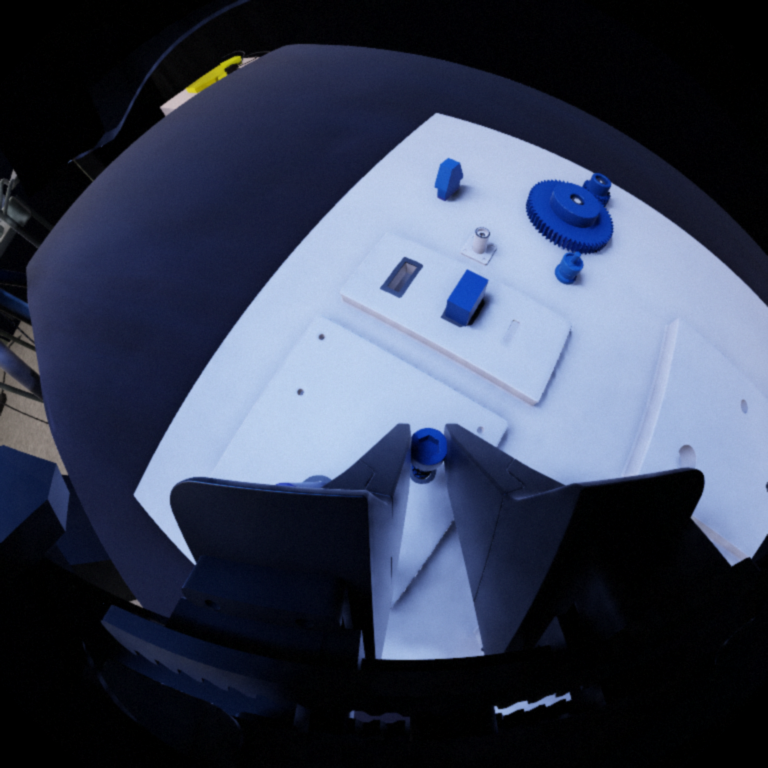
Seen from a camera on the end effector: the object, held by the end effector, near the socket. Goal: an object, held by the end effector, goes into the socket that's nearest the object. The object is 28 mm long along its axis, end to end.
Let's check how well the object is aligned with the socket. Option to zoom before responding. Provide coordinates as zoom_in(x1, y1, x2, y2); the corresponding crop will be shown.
zoom_in(360, 410, 460, 510)
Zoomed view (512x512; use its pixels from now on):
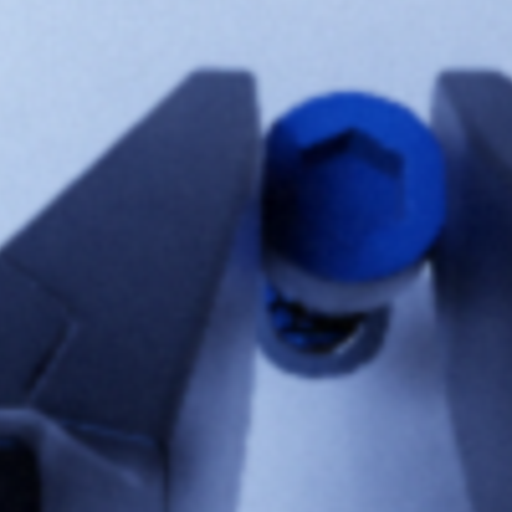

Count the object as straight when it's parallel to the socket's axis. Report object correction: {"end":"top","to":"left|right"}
{"end":"top","to":"left"}

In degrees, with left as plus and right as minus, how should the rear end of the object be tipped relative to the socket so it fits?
+4°

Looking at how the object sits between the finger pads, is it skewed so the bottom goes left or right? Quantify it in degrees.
0°

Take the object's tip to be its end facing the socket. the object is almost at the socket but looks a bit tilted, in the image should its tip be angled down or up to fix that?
its tip should be angled up.

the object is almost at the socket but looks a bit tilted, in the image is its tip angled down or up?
its tip is angled down.

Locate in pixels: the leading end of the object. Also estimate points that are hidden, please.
(317, 299)

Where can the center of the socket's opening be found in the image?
(317, 305)

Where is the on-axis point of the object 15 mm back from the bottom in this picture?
(333, 244)

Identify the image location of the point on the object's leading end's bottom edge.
(318, 350)

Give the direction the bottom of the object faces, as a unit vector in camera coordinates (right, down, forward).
[0.03, 0.48, 0.88]

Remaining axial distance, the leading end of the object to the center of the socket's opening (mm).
Can't tell exactly from nearly end-on: roughly 6 to 22 mm. A side view would help.

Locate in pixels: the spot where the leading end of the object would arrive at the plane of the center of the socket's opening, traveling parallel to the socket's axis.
(315, 304)
